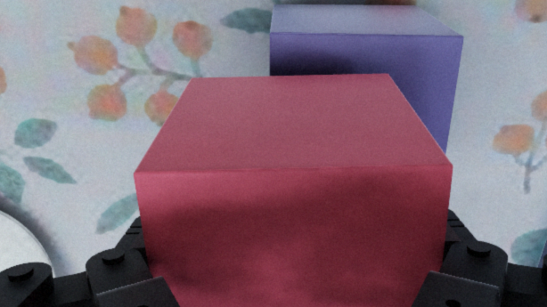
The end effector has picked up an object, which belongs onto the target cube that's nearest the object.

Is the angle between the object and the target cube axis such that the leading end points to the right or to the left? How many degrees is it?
0.2° right
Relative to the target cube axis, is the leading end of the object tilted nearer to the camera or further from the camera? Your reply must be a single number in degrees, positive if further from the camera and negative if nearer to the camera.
0.0
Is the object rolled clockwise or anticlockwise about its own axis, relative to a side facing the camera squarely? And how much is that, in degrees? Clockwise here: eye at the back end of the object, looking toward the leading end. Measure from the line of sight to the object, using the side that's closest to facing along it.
0.4° clockwise
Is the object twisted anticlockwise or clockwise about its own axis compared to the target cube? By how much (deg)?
2.6° anticlockwise
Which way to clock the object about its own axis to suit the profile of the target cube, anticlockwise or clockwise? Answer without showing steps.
clockwise
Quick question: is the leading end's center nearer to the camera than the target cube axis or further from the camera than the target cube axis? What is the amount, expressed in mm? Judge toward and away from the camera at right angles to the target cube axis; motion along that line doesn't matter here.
6.1 mm further
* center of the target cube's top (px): (360, 123)
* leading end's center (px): (291, 163)
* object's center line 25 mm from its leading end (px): (292, 198)
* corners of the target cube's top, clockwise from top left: (268, 31), (466, 34), (439, 204), (267, 201)
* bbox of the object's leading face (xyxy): [190, 72, 389, 242]
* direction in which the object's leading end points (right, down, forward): [0.01, -0.37, 0.93]
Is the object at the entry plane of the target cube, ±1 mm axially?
no
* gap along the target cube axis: 10.7 mm
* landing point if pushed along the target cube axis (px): (291, 151)
